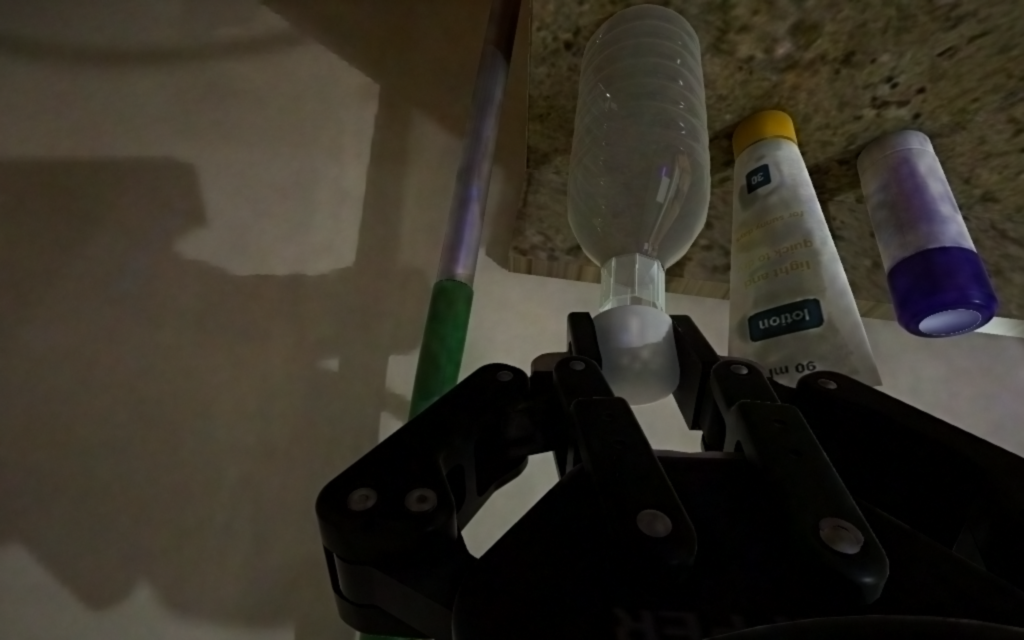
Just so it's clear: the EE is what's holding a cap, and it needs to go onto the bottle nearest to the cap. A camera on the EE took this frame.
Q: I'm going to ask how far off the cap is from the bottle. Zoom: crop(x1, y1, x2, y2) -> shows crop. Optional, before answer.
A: crop(510, 230, 720, 440)
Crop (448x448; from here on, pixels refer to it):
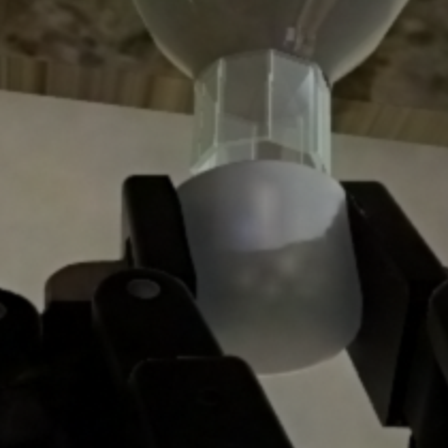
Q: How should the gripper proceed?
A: Swing the cap's back end 7.1° left and 3.0° farther from the camera, pivoting on its leading end. Move the cap 10.2 mm farther from the camera. Then slide it straight on.
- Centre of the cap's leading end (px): (252, 213)
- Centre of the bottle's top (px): (259, 174)
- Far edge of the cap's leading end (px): (251, 261)
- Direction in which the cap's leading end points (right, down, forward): [0.04, -0.82, 0.58]
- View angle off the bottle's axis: 57.1°
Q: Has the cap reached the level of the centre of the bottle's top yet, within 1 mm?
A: No
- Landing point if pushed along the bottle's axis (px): (255, 140)
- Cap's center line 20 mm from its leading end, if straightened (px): (248, 330)
